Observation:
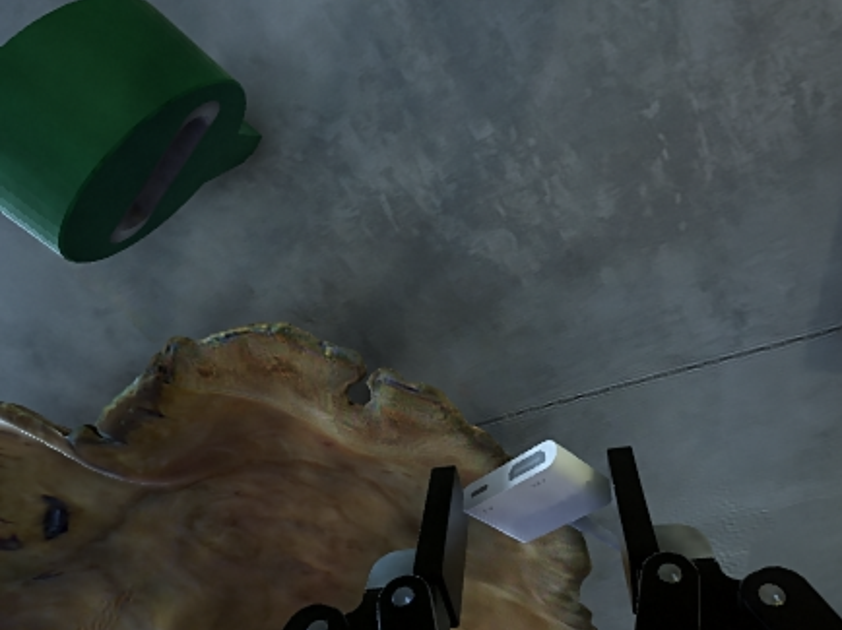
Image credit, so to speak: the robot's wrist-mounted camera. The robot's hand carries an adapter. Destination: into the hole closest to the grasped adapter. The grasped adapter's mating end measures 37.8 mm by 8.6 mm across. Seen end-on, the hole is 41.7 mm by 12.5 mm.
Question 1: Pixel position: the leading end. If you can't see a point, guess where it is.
[504, 476]
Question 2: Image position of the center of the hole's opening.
[164, 175]
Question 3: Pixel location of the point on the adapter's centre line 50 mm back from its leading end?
[611, 539]
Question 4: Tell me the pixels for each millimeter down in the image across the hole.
3.7
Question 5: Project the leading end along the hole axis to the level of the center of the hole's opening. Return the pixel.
[112, 164]
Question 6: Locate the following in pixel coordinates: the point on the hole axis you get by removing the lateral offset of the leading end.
[488, 438]
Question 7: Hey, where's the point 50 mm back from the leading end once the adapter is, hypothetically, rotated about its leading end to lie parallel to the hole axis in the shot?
[623, 570]
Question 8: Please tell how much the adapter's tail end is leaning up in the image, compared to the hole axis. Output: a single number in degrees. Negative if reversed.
6
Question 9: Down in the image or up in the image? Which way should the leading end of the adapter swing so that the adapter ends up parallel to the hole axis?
up
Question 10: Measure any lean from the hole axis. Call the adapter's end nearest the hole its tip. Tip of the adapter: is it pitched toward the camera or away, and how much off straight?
Toward, 13°
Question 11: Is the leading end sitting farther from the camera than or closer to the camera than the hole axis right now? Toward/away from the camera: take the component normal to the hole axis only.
closer
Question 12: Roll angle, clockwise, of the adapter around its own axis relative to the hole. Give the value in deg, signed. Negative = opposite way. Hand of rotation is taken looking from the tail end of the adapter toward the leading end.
-10
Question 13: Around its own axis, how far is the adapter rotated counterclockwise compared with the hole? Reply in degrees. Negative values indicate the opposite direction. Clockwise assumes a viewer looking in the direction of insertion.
10
